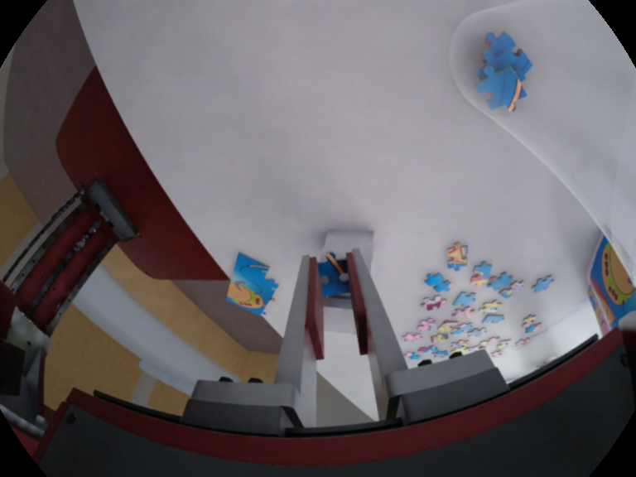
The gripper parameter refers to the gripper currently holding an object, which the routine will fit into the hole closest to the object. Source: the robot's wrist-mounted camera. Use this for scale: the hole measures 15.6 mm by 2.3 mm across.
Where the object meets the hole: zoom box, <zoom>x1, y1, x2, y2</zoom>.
<zoom>280, 230, 380, 330</zoom>
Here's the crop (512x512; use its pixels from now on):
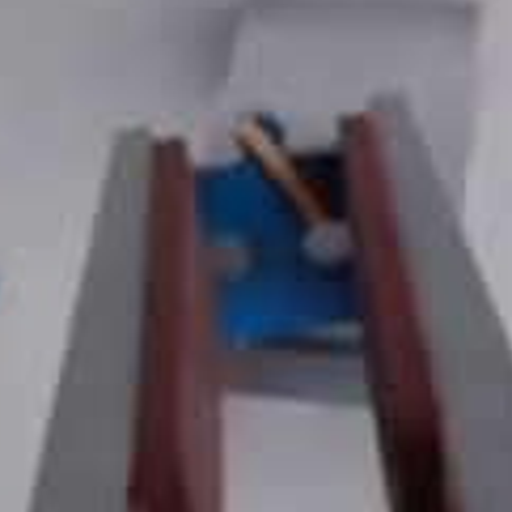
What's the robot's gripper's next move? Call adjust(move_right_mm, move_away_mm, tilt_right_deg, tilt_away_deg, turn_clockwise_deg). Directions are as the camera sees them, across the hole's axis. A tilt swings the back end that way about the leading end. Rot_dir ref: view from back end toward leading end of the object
adjust(2.3, 0.1, 1, -14, 15)
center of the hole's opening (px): x=314, y=344
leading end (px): x=289, y=327
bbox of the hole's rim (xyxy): [236, 328, 392, 360]
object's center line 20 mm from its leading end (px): x=264, y=157
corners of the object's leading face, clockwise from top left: x=213, y=331, x=363, y=311, x=365, y=321, x=214, y=341
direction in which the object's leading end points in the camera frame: [0.15, 0.88, 0.46]
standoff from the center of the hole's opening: 4 mm
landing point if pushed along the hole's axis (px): x=291, y=348
